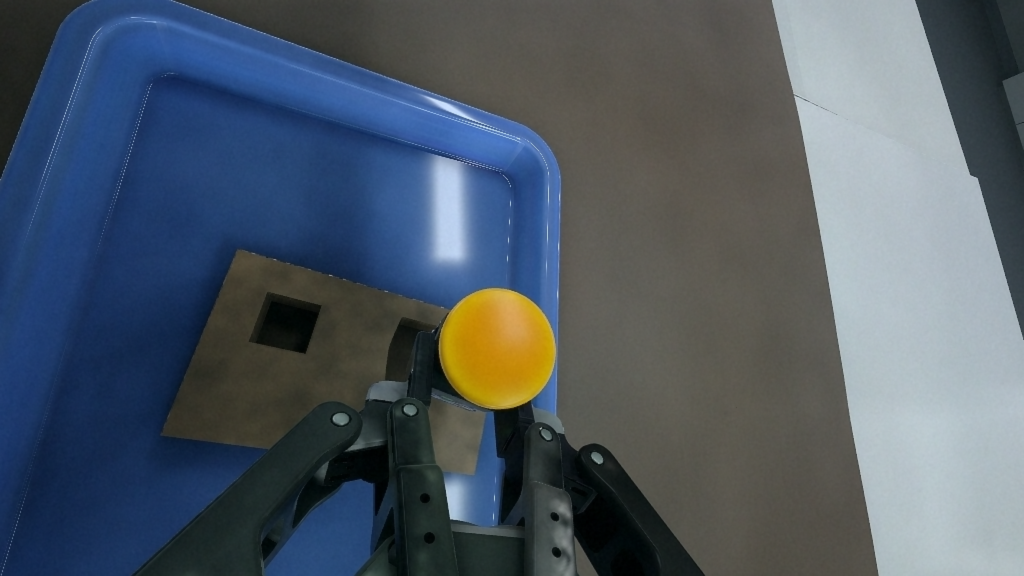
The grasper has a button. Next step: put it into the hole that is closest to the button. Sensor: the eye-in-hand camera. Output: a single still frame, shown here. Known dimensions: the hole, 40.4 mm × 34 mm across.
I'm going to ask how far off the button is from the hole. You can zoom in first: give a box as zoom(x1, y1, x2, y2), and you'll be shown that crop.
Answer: zoom(330, 210, 620, 500)
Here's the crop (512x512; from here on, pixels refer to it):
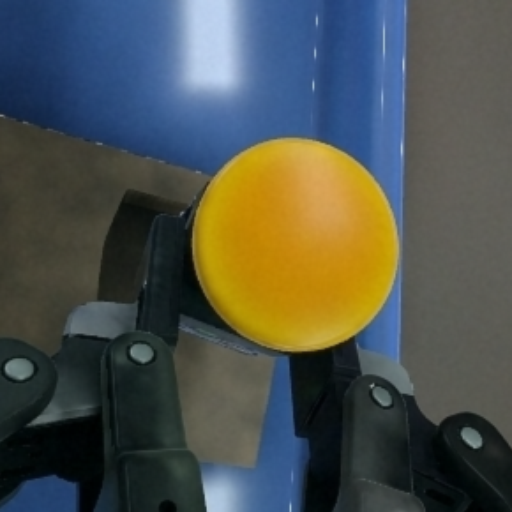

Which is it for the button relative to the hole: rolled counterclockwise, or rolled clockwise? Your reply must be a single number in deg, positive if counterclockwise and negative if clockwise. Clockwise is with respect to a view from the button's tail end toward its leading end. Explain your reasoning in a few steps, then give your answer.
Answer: Across its leading end, its midline runs from (154, 260) to (272, 308)
Matched to the hole, that would run from (150, 271) to (275, 297)
So it's rolled about 10° clockwise
So: -10

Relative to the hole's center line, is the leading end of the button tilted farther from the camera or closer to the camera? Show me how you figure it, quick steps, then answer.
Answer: Leading end at (214, 285)
50 mm back along its center line: (263, 260)
If it were straight, that would be at (288, 280)
The difference has a component of 22.1 px closer to the camera
At about 4.43 px/mm, that's 22.1 / 4.43 = 5.0 mm
Its tail end leans asin(5.0 / 50) = 6° that way, so its leading end points farther from the camera
So: Farther

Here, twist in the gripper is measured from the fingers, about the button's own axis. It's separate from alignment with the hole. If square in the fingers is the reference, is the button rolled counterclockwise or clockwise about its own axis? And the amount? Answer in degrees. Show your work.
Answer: Across its leading end, its midline runs from (154, 260) to (272, 308)
Square in the fingers, that would run from (150, 272) to (275, 297)
So it's rolled about 10° clockwise
So: Clockwise, 10°

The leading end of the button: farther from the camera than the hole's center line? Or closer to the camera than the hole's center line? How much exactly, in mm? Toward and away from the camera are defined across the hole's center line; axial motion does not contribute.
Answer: Farther, 3.9 mm

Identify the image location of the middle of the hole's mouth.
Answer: (171, 257)

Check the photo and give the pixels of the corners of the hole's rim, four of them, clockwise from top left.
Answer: (119, 186), (244, 219), (221, 327), (88, 300)

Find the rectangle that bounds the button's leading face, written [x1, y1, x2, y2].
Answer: [132, 213, 289, 358]

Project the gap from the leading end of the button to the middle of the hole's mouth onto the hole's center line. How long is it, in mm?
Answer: Unclear from nearly end-on: probably 22 to 46 mm. A side view would settle it.

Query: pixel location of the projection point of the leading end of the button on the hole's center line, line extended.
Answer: (196, 252)

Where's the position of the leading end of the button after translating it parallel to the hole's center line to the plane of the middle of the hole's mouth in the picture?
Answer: (186, 287)
